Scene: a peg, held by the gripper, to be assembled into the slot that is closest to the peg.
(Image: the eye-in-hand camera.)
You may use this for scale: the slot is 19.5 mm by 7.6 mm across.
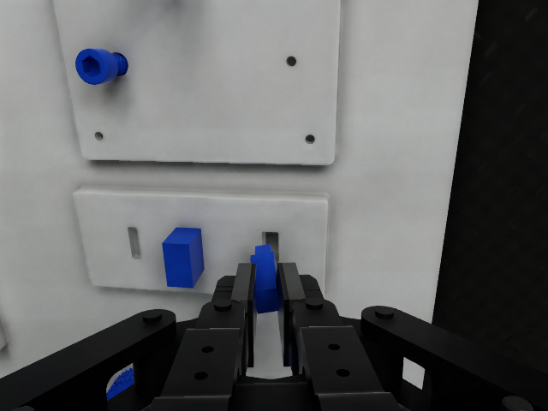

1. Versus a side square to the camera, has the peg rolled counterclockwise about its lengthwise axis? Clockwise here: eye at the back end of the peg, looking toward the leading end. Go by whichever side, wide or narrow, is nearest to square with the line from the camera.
Yes
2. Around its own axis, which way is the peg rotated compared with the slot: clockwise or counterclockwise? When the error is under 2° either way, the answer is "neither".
Counterclockwise
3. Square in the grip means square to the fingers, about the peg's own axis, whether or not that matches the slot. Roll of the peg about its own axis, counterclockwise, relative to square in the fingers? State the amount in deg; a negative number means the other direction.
10
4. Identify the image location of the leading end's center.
(266, 264)
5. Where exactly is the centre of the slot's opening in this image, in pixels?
(270, 252)
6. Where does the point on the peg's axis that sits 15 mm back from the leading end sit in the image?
(266, 283)
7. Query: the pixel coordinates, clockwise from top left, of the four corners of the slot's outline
(261, 231), (278, 232), (279, 271), (262, 270)
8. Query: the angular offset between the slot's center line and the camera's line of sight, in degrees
29
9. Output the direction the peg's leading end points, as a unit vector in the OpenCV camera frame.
[-0.03, -0.37, 0.93]
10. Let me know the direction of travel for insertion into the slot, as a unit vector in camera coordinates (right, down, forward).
[0.14, -0.35, 0.92]
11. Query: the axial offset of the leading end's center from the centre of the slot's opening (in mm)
11.6
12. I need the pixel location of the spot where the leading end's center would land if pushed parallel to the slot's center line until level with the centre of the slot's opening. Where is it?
(270, 251)
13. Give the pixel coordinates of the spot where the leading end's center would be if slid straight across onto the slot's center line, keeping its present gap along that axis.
(266, 264)
